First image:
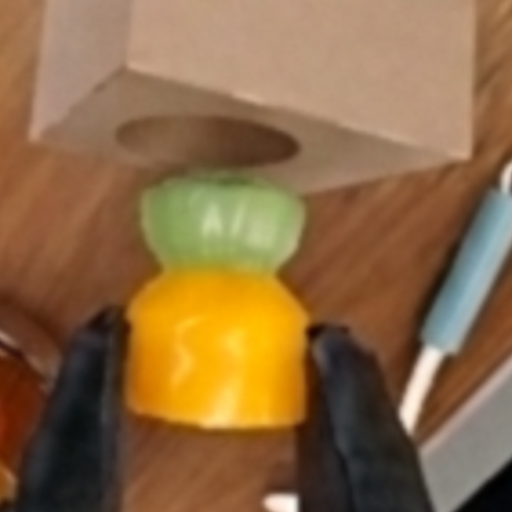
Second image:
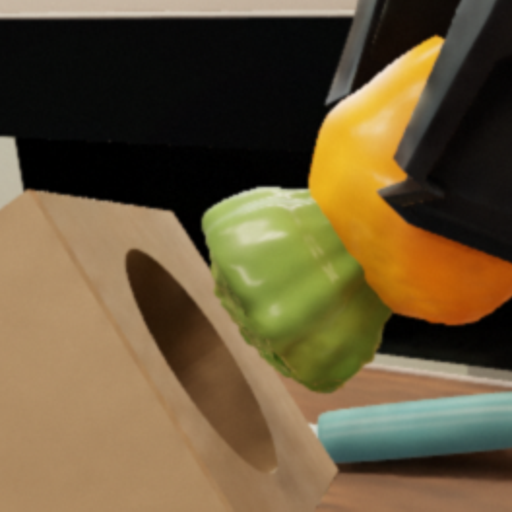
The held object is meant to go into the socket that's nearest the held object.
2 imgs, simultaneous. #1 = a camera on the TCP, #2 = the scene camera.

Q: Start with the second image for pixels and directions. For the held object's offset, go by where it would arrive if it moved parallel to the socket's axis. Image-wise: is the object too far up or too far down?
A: Too far up
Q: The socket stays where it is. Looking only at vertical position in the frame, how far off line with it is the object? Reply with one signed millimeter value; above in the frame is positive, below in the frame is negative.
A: +2.3 mm
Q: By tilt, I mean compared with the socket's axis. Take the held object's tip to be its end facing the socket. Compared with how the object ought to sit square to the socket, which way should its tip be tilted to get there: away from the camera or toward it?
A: Away from the camera
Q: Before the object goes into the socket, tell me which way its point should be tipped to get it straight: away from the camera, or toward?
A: Away
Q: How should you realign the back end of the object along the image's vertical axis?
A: Tilt it up
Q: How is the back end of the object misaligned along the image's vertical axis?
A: Tilted down
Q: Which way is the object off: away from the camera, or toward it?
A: away
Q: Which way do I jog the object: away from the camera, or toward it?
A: toward
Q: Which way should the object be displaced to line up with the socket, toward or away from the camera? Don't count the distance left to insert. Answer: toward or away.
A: toward
